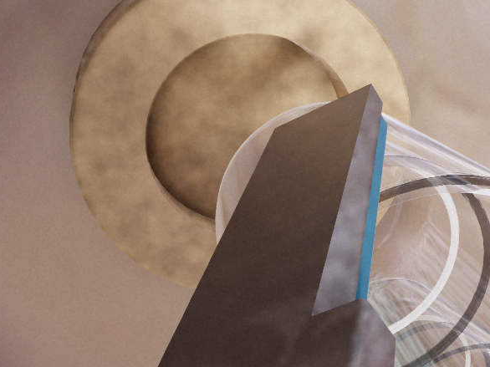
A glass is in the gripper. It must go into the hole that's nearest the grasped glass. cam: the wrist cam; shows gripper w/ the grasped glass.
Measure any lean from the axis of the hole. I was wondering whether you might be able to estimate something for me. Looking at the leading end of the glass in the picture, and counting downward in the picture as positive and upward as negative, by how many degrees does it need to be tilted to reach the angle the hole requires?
+5°
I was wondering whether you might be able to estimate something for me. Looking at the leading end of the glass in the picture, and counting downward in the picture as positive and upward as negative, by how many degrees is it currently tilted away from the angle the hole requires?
-5°
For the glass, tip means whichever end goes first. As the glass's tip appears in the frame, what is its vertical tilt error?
Tip tilted up
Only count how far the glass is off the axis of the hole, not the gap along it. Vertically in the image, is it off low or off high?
Low
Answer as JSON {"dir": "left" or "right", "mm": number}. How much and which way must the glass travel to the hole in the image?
{"dir": "left", "mm": 9.1}
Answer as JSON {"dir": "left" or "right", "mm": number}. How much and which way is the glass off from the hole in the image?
{"dir": "right", "mm": 9.1}
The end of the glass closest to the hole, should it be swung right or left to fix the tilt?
It should be swung left.
